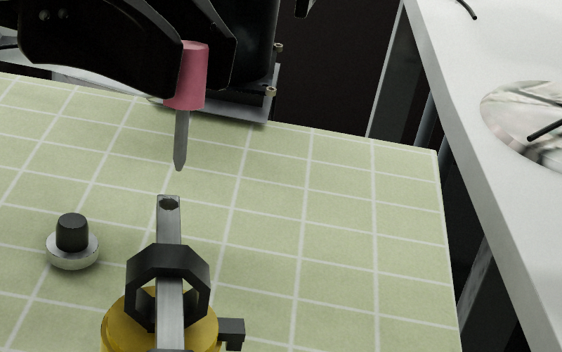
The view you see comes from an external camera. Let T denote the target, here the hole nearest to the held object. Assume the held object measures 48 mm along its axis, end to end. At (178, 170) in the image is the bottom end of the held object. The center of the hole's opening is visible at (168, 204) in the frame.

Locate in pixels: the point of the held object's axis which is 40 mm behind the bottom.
(186, 66)

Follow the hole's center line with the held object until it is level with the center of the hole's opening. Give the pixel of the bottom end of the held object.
(174, 204)

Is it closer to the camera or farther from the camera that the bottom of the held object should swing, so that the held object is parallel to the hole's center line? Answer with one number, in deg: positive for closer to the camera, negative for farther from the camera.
-12

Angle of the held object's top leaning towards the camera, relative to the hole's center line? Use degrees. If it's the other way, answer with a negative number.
-12

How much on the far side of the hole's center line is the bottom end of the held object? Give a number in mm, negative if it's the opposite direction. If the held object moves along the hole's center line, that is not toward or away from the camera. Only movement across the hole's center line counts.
0.0

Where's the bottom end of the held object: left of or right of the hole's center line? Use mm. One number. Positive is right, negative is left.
2.5

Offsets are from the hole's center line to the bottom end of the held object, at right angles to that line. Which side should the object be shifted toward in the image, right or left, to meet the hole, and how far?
Left, 2.5 mm

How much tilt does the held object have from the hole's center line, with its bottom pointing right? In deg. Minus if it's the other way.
2

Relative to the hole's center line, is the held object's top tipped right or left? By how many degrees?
Left, 2 degrees
